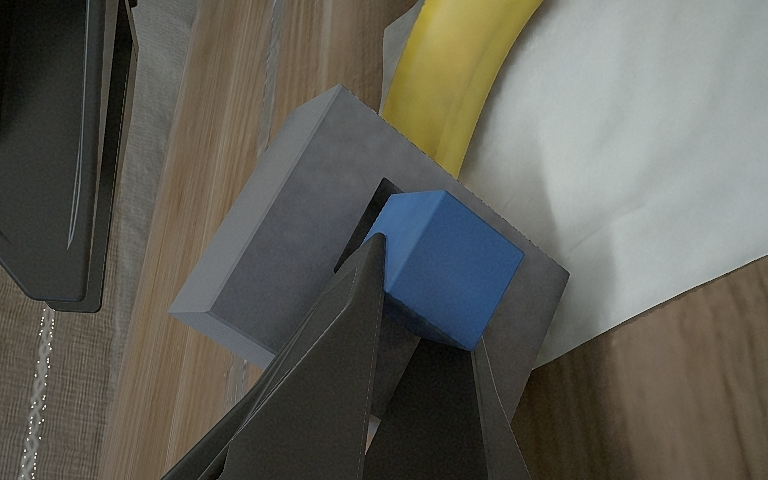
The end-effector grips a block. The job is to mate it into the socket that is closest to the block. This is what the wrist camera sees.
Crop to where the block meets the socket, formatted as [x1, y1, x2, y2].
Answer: [260, 130, 570, 440]
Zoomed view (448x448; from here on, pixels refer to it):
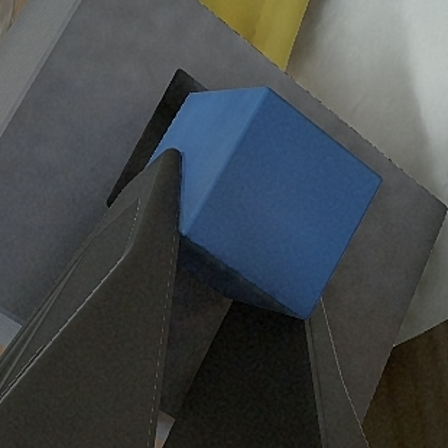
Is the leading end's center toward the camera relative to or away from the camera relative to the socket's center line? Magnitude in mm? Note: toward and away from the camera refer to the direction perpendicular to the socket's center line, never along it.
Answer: toward, 0.9 mm
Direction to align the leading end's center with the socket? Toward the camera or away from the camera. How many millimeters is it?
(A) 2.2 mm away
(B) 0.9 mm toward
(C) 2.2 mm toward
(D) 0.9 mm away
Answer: D
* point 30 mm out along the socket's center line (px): [312, 164]
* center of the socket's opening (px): [203, 178]
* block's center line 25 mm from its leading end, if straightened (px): [298, 186]
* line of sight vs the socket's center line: 33 degrees
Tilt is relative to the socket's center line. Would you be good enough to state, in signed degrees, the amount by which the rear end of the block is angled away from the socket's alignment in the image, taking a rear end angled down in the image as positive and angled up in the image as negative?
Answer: +6°
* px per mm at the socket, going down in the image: 5.8
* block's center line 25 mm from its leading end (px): [286, 204]
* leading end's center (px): [208, 196]
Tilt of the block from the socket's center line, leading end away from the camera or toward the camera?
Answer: away
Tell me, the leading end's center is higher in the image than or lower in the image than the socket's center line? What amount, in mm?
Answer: lower, 3.1 mm
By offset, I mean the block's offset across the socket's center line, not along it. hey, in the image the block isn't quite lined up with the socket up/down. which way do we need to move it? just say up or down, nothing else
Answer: up
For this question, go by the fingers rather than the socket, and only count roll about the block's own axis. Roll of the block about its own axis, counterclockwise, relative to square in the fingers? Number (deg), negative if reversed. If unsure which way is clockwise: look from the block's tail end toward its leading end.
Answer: -1
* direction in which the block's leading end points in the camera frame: [-0.44, -0.02, 0.90]
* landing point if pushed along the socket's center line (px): [201, 197]
